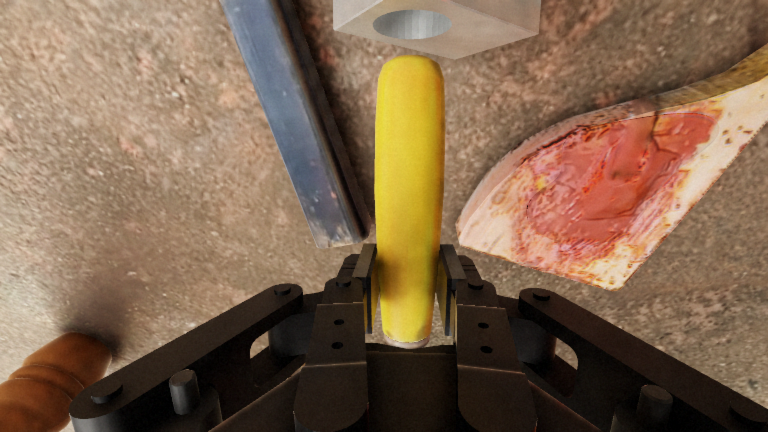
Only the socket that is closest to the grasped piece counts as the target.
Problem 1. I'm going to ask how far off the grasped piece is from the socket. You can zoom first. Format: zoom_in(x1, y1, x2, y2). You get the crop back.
zoom_in(180, 0, 570, 390)
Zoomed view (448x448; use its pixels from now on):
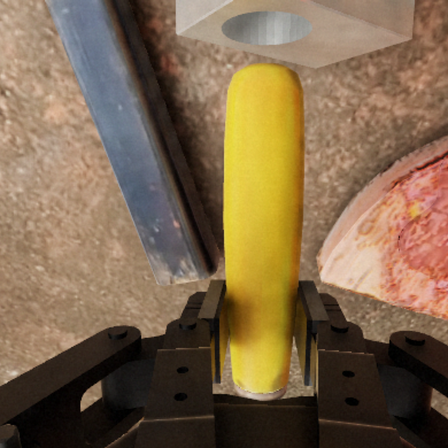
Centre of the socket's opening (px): [266, 29]
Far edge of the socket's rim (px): [266, 45]
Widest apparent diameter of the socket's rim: 91 px
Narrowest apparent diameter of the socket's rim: 34 px
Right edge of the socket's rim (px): [312, 29]
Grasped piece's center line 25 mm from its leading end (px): [264, 145]
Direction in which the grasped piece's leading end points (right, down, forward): [0.00, -0.98, -0.21]
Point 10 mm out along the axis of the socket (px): [265, 63]
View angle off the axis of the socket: 71 deg
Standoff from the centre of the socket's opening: 10 mm
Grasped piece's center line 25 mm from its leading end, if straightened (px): [263, 145]
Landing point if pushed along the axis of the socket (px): [266, 32]
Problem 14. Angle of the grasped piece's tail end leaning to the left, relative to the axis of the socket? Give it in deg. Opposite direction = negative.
0
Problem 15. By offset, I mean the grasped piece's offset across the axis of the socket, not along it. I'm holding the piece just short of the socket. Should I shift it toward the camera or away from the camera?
I should shift it toward the camera.
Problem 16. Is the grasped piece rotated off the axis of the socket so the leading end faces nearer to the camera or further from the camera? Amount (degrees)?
3 deg nearer
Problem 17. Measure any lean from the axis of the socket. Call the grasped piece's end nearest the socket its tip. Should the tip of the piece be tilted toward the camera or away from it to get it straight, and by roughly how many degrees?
Away from the camera, 3°
